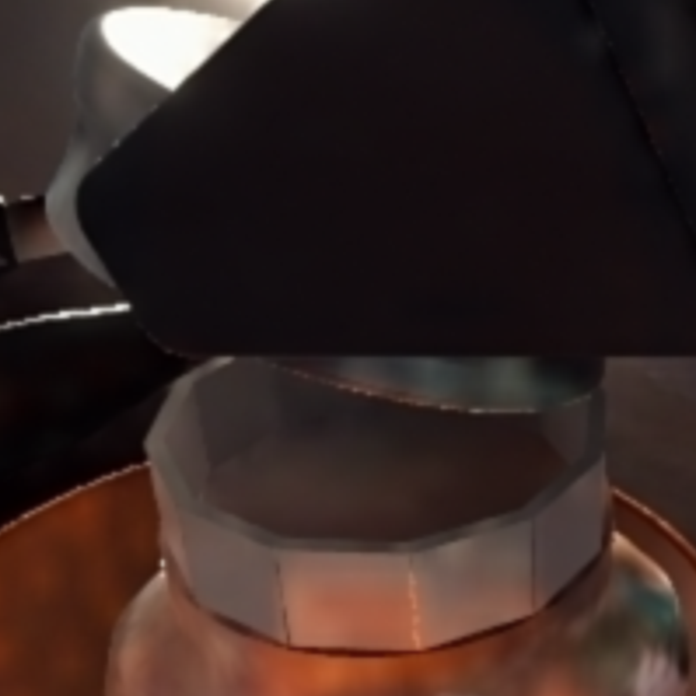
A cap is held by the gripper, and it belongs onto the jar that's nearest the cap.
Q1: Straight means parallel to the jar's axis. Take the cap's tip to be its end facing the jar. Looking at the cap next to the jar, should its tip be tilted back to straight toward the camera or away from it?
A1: Its tip should be tilted back away from the camera.

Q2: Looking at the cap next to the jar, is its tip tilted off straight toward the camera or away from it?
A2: Its tip is tilted off toward the camera.

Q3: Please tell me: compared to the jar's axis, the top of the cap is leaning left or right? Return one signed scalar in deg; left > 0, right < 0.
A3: -21

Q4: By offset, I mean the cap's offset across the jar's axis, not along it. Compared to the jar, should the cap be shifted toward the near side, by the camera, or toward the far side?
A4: Toward the near side, 3 mm.
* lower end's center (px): (339, 281)
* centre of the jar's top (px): (382, 417)
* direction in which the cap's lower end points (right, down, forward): [-0.34, 0.84, 0.43]
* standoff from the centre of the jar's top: 10 mm
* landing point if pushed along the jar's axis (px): (352, 400)
